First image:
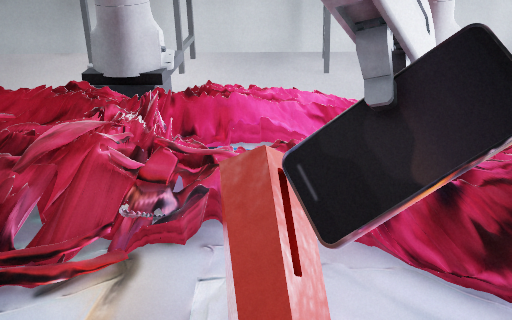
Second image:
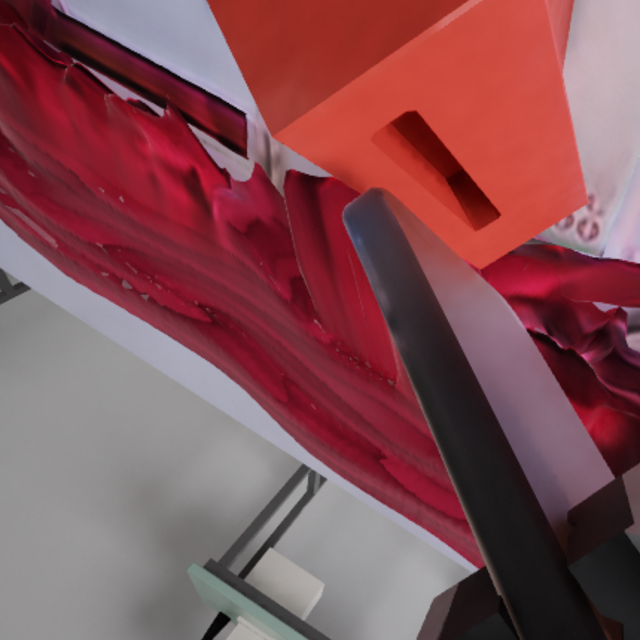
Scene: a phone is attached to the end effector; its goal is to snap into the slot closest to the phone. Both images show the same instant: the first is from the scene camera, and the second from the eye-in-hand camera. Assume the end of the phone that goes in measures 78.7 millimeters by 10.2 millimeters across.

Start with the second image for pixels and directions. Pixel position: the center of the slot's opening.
(452, 187)
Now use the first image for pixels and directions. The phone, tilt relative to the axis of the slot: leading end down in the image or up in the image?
down
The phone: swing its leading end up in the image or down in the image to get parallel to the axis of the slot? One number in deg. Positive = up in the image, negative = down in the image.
+15.6
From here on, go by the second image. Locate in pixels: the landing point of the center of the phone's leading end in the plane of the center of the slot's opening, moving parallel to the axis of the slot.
(410, 205)
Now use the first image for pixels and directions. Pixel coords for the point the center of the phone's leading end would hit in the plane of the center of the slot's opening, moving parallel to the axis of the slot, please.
(279, 212)
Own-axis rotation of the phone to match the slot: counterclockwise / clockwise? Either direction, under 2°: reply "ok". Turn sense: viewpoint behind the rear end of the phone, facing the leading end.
ok
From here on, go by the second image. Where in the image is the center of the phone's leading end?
(439, 259)
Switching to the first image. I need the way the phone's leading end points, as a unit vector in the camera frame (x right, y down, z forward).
[-0.79, 0.55, 0.28]
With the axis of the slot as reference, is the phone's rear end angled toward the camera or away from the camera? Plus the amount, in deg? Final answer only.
away, 9.8°
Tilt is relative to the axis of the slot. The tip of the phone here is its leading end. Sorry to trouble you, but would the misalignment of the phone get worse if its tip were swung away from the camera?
No
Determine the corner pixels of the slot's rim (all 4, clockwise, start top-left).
(277, 166), (285, 170), (302, 277), (294, 276)
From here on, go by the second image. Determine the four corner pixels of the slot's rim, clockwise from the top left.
(366, 138), (413, 106), (502, 215), (475, 232)
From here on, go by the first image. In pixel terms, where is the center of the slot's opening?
(289, 220)
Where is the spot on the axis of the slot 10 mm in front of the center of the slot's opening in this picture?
(301, 217)
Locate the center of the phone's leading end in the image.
(302, 205)
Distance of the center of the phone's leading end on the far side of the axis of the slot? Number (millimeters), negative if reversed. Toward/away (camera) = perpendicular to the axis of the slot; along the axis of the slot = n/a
-11
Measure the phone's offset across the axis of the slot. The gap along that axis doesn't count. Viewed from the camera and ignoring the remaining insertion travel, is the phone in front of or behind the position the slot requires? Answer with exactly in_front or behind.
in_front
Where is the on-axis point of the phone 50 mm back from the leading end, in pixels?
(363, 165)
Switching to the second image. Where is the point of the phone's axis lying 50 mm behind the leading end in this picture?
(525, 414)
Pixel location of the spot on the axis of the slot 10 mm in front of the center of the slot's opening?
(468, 215)
